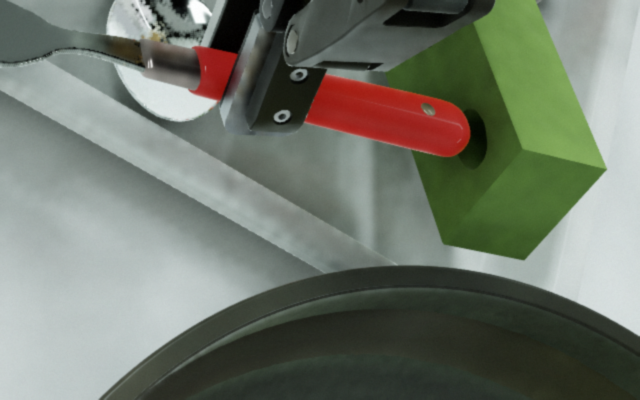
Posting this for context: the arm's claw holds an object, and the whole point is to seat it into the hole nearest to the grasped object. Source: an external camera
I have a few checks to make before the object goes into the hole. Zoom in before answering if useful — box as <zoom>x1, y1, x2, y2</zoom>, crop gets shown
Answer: <zoom>290, 0, 580, 290</zoom>
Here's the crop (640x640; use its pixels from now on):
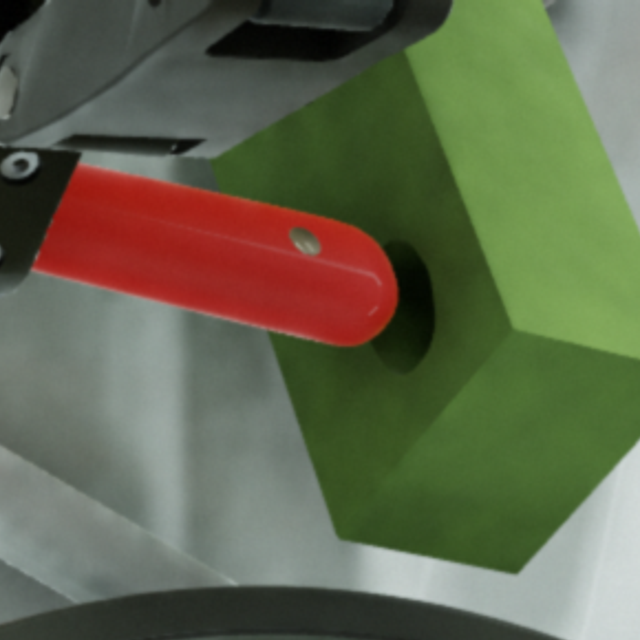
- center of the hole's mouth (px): (399, 306)
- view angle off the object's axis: 55°
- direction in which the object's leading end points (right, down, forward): [0.84, 0.17, 0.51]
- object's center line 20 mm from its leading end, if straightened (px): (258, 263)
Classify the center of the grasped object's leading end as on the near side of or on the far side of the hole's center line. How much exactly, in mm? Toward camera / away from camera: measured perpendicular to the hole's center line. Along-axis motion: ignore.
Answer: near side, 1.5 mm
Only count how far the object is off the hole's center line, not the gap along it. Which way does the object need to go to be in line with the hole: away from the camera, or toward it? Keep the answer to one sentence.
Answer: It needs to go away from the camera.
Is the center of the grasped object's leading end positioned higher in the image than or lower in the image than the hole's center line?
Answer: higher
